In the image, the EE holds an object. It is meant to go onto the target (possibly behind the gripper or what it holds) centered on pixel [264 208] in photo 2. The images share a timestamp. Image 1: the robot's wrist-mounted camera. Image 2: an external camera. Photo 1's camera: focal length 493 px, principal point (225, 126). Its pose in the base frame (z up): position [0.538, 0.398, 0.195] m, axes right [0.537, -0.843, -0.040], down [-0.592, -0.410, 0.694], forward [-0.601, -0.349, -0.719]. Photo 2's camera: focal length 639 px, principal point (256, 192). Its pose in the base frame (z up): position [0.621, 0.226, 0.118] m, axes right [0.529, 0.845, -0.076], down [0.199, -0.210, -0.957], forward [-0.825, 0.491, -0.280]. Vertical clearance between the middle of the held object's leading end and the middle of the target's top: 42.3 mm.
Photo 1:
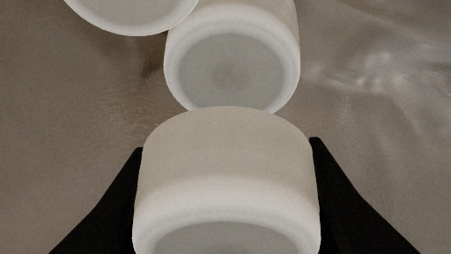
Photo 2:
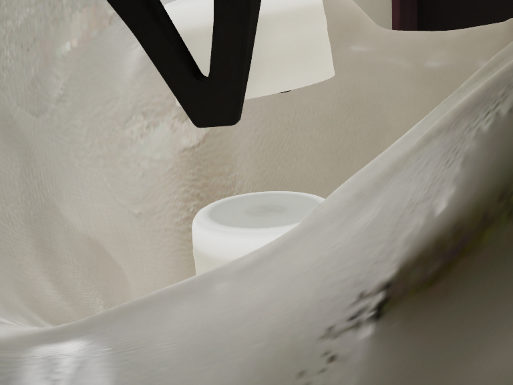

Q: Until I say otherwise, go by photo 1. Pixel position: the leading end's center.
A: (227, 162)
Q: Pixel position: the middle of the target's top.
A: (232, 79)
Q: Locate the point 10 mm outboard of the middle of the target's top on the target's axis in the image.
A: (231, 96)
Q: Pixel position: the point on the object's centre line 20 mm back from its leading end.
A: (226, 219)
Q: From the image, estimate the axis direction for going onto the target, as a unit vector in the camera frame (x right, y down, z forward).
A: [0.04, -0.69, 0.72]
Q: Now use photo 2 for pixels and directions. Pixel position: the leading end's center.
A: (255, 88)
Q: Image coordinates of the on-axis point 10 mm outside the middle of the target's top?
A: (262, 181)
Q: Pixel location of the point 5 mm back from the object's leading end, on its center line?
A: (252, 73)
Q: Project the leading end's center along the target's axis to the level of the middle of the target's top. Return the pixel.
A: (264, 208)
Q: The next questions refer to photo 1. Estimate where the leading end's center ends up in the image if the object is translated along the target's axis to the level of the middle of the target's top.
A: (231, 79)
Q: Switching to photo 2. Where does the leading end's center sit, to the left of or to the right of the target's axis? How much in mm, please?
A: 0.0 mm
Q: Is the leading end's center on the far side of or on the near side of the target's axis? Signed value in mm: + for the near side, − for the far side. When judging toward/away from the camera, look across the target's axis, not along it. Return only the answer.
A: -0.2
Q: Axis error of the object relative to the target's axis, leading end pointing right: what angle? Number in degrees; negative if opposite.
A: +6
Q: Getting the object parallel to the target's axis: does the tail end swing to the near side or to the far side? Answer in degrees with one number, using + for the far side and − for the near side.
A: -2
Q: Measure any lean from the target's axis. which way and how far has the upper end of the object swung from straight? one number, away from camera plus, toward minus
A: +2°
